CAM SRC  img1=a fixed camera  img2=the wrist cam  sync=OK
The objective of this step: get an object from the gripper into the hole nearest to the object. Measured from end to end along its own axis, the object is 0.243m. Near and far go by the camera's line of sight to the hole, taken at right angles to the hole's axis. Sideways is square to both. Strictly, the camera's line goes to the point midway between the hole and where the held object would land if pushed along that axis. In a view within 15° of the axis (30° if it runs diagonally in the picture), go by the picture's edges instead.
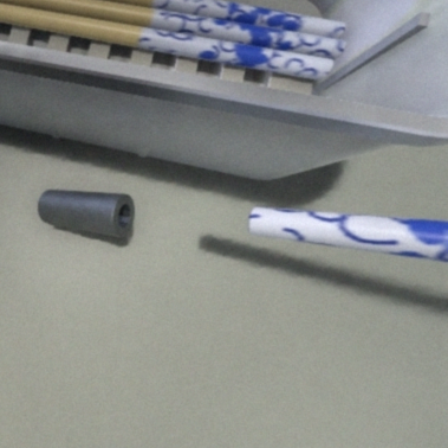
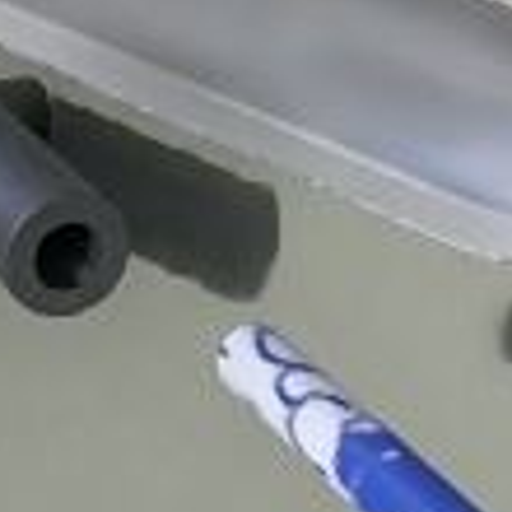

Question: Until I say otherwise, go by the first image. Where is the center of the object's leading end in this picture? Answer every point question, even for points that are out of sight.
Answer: [249, 220]
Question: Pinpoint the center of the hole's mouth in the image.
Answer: [124, 215]
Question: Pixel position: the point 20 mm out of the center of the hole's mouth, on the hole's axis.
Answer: [190, 224]
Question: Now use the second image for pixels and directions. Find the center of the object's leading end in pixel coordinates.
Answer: [247, 352]
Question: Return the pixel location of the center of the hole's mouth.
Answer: [68, 256]
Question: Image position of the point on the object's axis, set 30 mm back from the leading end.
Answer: [400, 494]
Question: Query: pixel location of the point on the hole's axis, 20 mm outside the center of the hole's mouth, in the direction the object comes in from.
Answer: [145, 332]
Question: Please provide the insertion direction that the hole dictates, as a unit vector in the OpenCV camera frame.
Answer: [-0.47, -0.34, 0.82]
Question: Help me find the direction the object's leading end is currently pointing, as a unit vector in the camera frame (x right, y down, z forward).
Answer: [-0.47, -0.34, 0.81]
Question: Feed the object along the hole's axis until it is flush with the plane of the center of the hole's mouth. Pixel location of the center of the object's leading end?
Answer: [113, 228]
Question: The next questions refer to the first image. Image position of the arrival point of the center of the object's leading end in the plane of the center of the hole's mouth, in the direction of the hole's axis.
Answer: [132, 208]
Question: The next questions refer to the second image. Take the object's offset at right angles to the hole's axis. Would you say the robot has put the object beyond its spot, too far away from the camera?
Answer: Yes
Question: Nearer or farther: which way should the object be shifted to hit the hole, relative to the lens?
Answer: Nearer
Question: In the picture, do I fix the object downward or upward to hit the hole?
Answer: Fix it downward in the picture.
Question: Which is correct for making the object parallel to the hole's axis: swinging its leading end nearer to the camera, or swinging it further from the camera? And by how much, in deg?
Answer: 0°
